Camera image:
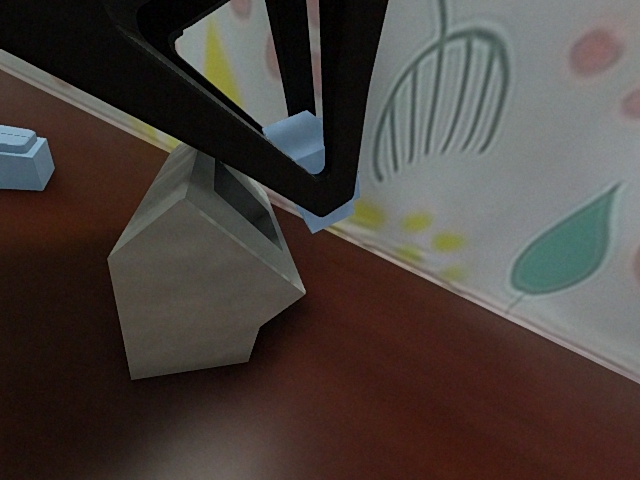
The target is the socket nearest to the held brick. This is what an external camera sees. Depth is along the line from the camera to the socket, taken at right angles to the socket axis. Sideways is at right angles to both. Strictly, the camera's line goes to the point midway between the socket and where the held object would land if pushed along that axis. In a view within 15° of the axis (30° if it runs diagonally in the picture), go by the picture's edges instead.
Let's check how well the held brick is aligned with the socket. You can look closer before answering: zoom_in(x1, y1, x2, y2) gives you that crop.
zoom_in(150, 90, 360, 300)
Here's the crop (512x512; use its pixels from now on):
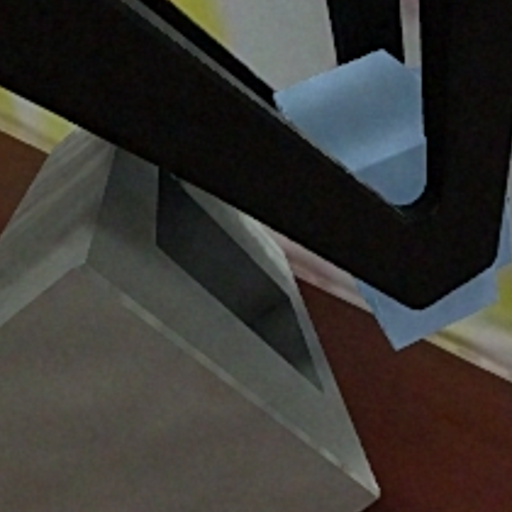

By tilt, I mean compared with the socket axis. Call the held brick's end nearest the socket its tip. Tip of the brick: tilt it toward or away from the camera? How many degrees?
Away, 7.1°

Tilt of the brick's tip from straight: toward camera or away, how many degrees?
Toward, 7.1°

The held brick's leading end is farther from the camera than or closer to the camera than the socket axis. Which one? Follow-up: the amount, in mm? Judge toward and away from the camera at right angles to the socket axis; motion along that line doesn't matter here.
1.4 mm farther

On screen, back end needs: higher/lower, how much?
Higher, 13.1°

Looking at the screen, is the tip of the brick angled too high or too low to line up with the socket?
Too high

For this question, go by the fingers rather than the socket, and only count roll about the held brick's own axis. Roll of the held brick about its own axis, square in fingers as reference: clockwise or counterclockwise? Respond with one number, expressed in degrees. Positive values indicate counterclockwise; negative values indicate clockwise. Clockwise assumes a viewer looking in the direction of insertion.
6.4

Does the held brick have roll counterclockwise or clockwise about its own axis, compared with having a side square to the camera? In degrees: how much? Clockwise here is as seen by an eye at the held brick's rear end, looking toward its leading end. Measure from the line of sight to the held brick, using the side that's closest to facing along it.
32.3° counterclockwise

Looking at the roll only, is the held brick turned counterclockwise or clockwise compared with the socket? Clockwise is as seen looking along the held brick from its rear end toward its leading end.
Counterclockwise

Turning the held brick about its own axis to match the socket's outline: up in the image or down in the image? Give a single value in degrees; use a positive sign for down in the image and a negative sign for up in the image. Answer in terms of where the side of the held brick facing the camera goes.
-7.6
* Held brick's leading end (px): (334, 225)
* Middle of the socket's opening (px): (241, 277)
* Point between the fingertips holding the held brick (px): (413, 238)
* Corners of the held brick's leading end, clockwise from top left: (271, 93), (331, 179), (396, 352), (337, 252)
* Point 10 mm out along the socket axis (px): (290, 238)
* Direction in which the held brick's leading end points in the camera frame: [-0.89, 0.44, -0.11]

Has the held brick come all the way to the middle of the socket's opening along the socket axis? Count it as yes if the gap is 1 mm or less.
No
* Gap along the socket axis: 16.7 mm
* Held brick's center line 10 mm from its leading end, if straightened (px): (385, 186)
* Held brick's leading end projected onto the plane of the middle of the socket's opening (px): (253, 289)
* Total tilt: 14.8°
